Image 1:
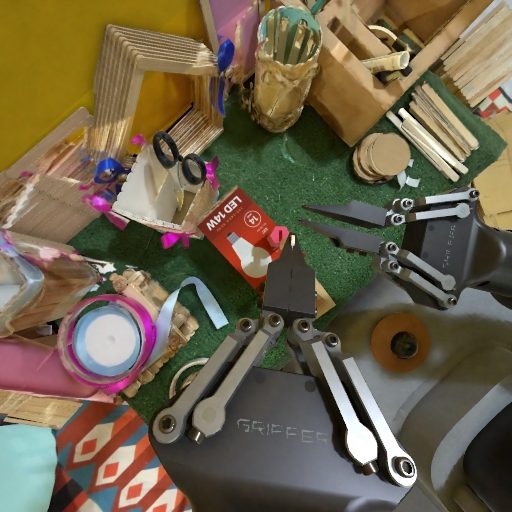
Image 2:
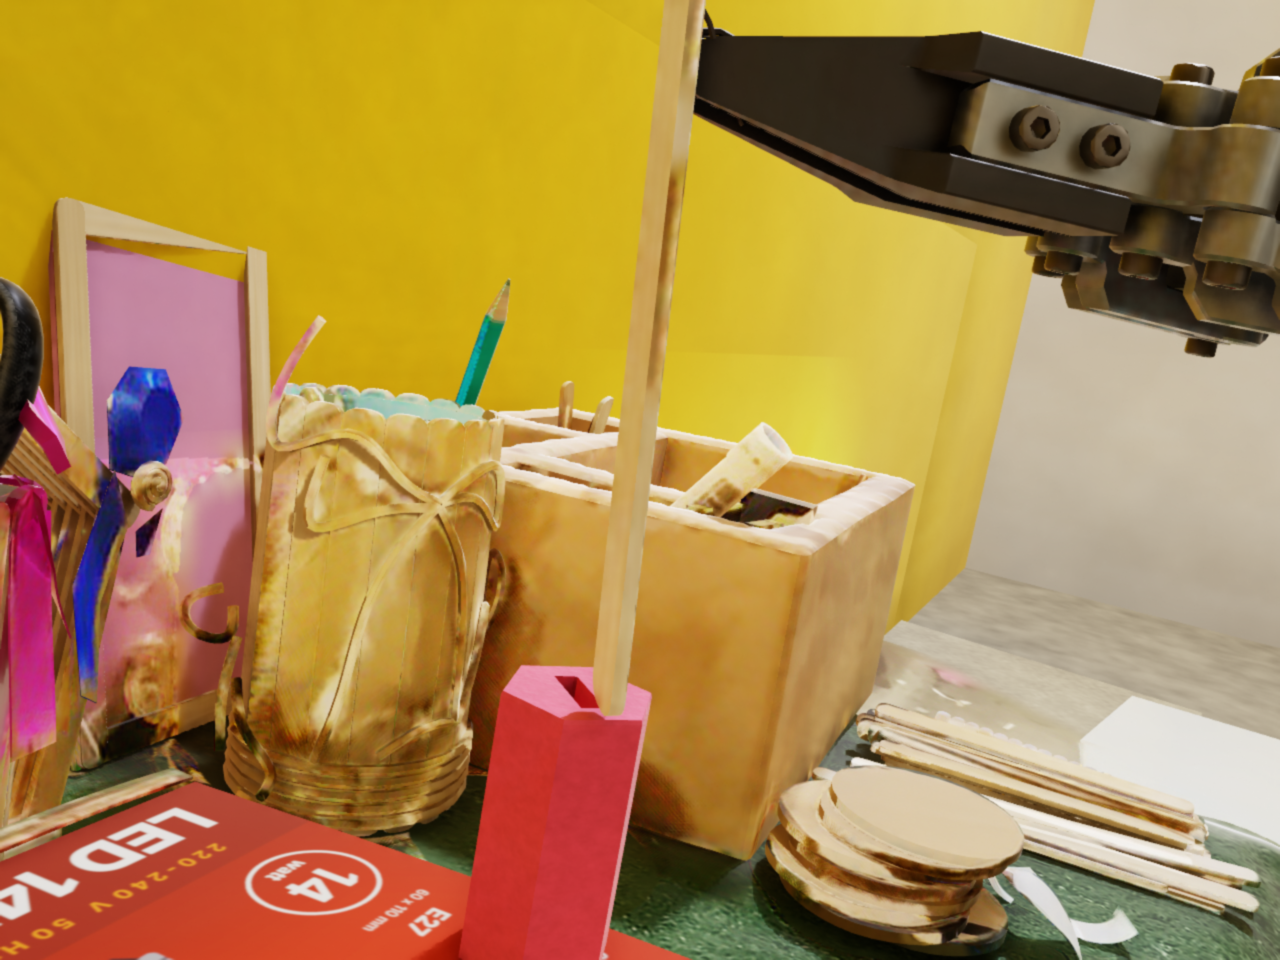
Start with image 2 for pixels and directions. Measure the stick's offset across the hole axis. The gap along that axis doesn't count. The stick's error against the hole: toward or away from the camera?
Toward
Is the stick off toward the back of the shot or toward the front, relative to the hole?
Toward the front
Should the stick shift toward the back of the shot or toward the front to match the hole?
Toward the back
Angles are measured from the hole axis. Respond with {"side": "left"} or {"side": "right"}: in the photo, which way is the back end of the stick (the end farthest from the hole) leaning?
{"side": "left"}
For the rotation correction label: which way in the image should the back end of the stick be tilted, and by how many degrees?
Right, 4°
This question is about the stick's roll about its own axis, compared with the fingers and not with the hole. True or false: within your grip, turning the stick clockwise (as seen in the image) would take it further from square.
False
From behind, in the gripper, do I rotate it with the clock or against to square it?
with
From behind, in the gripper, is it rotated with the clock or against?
against
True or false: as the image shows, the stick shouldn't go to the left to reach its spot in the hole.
False
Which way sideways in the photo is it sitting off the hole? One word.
right
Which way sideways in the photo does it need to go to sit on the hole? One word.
left
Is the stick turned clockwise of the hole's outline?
Yes.
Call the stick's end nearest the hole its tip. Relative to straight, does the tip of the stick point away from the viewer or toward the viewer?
away
